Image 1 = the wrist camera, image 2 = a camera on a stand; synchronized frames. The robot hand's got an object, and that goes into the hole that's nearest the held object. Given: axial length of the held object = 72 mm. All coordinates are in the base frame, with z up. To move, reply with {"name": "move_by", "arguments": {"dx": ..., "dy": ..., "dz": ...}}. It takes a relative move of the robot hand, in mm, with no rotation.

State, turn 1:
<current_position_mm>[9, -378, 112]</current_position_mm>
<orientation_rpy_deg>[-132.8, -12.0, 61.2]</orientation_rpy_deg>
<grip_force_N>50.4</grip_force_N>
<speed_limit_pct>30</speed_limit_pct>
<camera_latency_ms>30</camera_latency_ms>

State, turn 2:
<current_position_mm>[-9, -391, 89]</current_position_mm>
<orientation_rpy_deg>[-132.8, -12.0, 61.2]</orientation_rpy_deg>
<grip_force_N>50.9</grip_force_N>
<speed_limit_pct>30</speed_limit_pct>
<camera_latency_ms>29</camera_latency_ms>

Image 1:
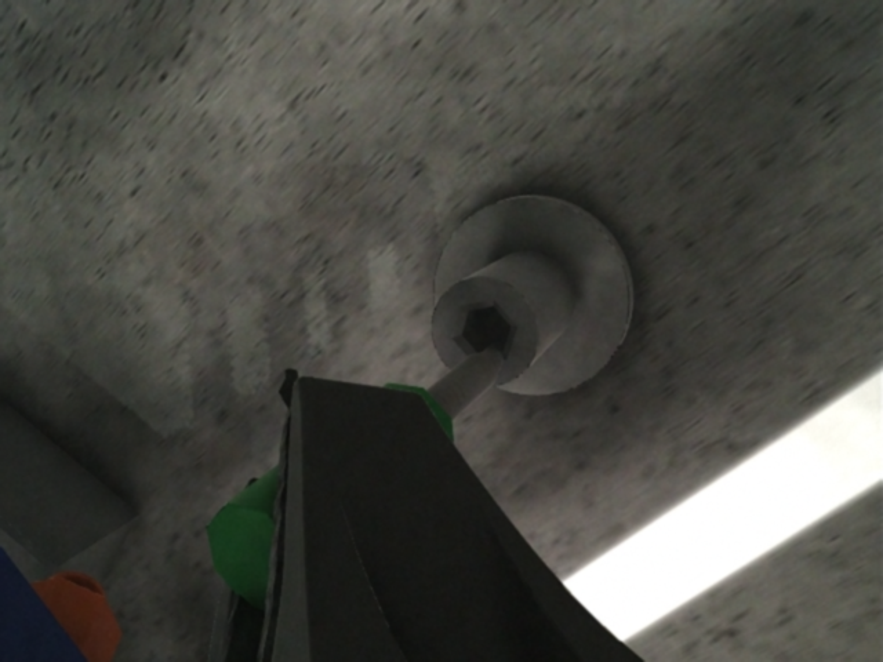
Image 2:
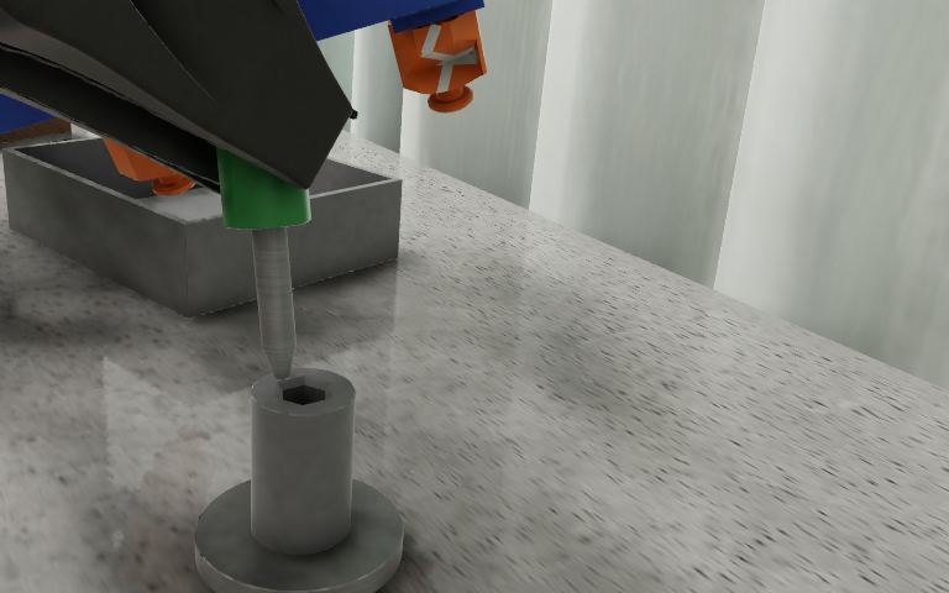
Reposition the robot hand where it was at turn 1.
{"name": "move_by", "arguments": {"dx": 18, "dy": 13, "dz": 23}}

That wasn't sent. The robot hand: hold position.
{"name": "move_by", "arguments": {"dx": 0, "dy": 0, "dz": 0}}
